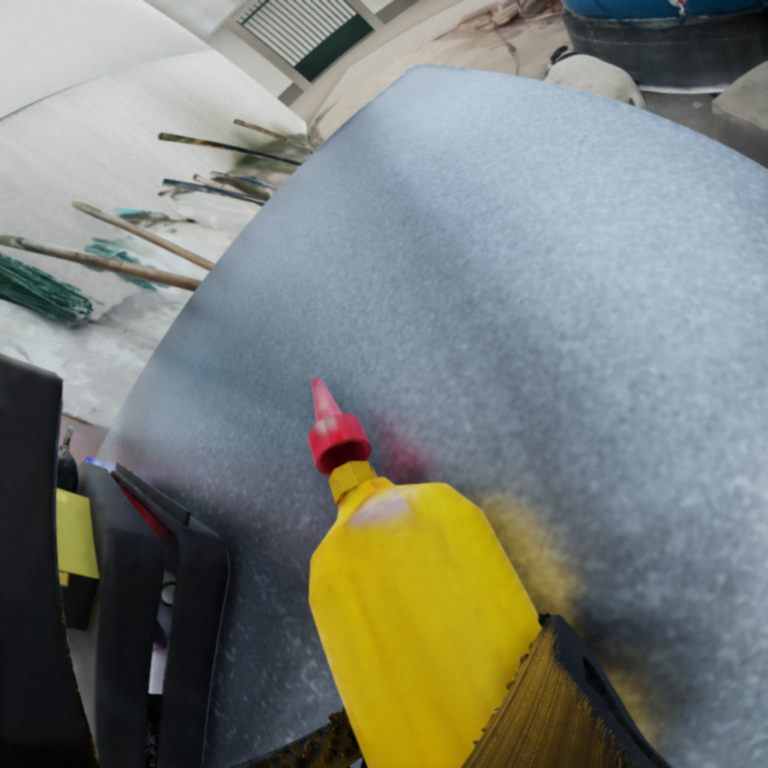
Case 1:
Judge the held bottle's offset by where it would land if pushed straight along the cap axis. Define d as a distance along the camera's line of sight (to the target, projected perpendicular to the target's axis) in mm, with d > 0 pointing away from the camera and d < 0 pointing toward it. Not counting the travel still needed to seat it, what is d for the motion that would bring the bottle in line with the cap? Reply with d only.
-2.0
